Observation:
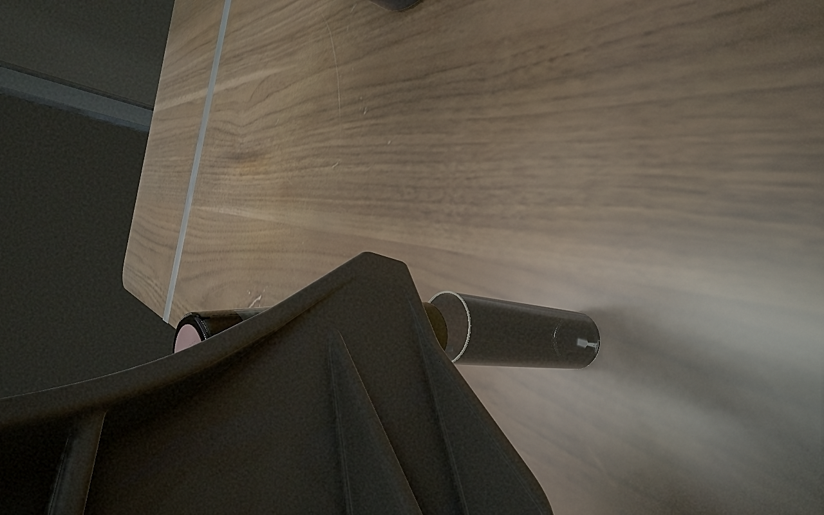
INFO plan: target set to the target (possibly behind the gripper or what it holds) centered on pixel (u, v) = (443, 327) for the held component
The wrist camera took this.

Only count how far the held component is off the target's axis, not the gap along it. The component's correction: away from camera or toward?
Toward the camera.
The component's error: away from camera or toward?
Away from the camera.
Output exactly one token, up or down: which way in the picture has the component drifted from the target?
down
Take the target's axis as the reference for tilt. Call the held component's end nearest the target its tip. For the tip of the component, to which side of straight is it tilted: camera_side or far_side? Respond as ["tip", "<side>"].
["tip", "far_side"]
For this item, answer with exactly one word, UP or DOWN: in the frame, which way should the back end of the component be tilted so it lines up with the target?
UP
